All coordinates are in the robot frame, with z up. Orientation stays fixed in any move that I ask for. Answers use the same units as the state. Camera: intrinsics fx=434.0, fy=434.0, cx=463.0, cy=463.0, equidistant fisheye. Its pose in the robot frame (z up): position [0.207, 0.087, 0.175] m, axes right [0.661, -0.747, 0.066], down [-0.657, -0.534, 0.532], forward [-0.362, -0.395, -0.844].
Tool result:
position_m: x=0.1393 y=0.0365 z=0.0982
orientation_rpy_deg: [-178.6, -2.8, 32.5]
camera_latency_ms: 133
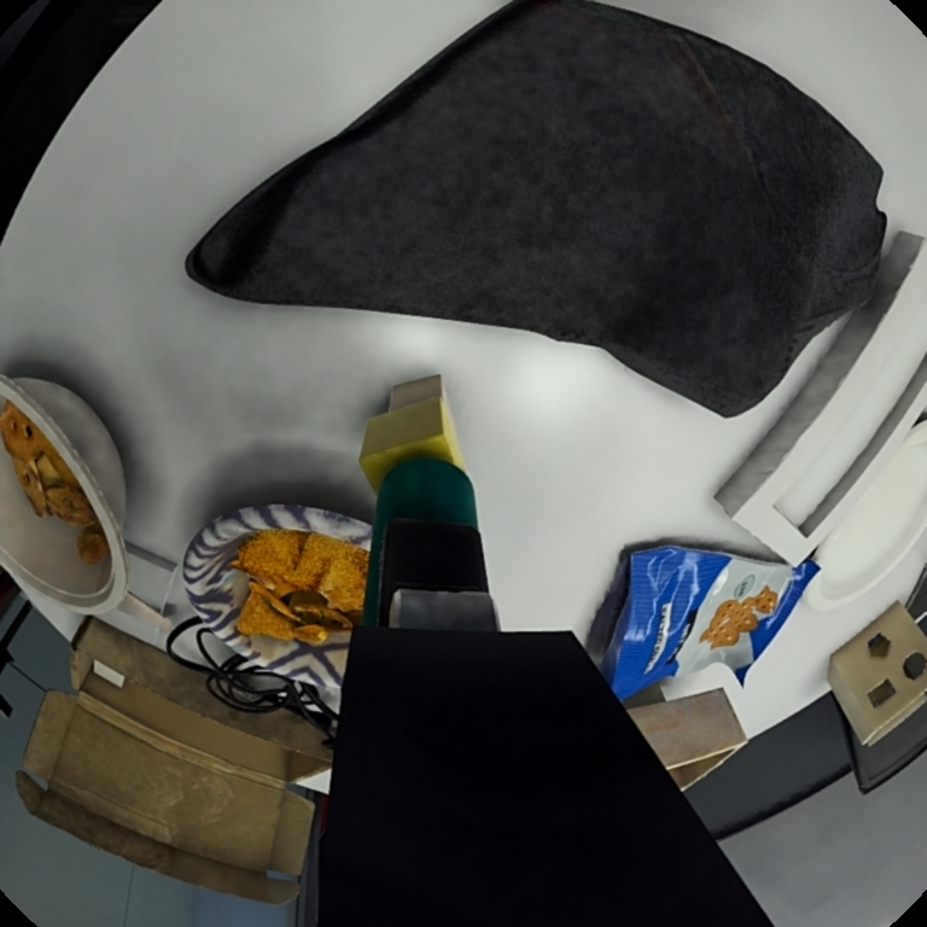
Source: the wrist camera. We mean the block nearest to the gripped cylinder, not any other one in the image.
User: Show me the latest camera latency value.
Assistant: 133 ms

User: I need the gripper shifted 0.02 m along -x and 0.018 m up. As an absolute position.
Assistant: x=0.1193 y=0.0365 z=0.1162

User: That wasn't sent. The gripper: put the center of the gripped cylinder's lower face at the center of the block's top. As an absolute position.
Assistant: x=0.1367 y=0.0390 z=0.0912
